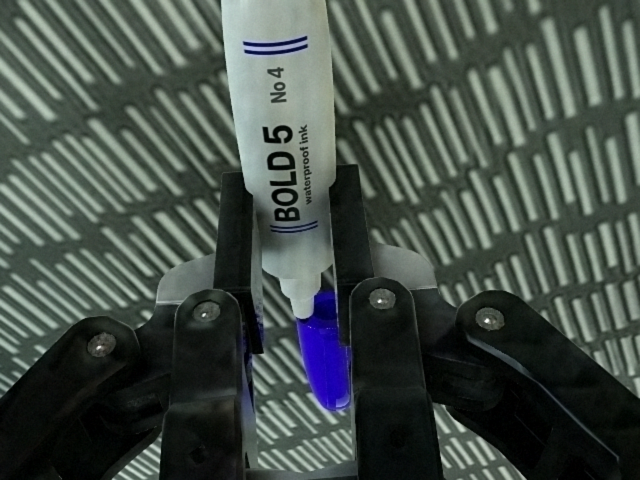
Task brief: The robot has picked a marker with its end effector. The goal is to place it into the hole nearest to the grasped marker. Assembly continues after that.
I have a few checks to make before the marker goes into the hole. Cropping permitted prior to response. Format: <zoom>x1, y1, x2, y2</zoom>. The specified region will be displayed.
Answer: <zoom>240, 230, 380, 370</zoom>
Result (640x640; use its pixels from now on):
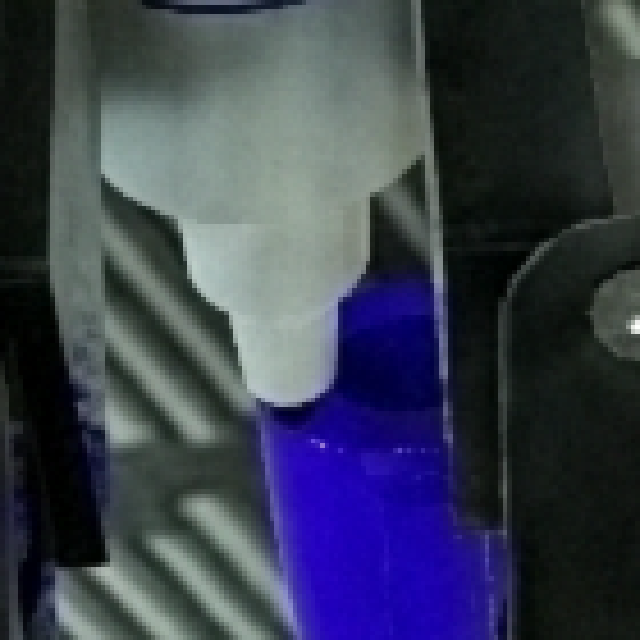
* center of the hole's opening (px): [412, 364]
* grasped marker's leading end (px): [295, 429]
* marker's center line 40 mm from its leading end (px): [261, 101]
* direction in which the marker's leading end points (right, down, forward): [0.03, 0.57, 0.82]
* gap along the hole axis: 3.9 mm
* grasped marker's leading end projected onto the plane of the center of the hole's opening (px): [300, 466]
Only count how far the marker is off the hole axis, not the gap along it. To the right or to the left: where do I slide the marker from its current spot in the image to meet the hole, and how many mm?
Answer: To the right, 8.5 mm
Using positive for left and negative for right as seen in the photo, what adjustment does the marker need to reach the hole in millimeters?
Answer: -8.5 mm
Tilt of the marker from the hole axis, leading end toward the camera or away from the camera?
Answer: away
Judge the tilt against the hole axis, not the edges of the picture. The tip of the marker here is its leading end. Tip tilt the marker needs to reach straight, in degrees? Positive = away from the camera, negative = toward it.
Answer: -13°
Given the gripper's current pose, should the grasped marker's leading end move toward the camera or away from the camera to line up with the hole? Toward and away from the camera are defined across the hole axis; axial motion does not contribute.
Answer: away
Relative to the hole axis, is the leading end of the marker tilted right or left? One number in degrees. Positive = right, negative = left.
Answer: -1
